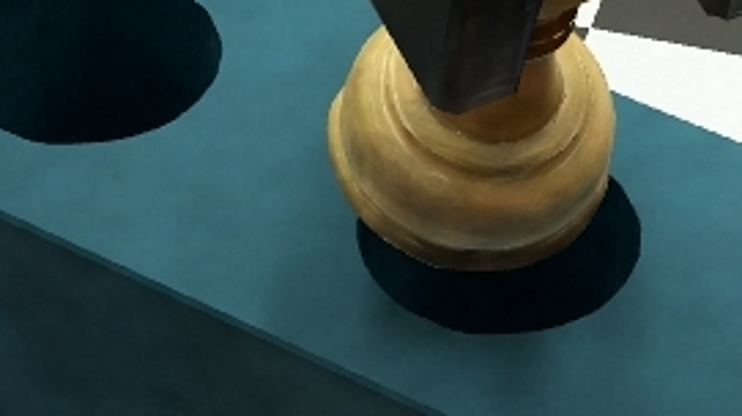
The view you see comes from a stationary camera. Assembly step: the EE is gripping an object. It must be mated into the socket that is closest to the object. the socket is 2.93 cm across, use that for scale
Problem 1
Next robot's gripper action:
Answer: Tilt the object's tail end 8° left and 16° away from the camera, pivoting on its lower end. Move the object 3.3 mm right and 2.0 mm away from the camera. Then push it straight in.
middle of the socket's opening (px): (500, 233)
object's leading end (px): (468, 154)
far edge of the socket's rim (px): (501, 139)
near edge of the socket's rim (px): (499, 335)
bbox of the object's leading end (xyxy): [326, 36, 606, 276]
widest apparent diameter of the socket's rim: 284 px
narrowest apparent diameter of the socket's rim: 194 px
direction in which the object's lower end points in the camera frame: [-0.20, 0.58, 0.79]
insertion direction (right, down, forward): [-0.05, 0.78, 0.62]
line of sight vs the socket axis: 47°
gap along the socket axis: 12.6 mm
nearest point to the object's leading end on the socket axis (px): (502, 141)
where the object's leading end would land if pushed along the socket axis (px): (467, 246)
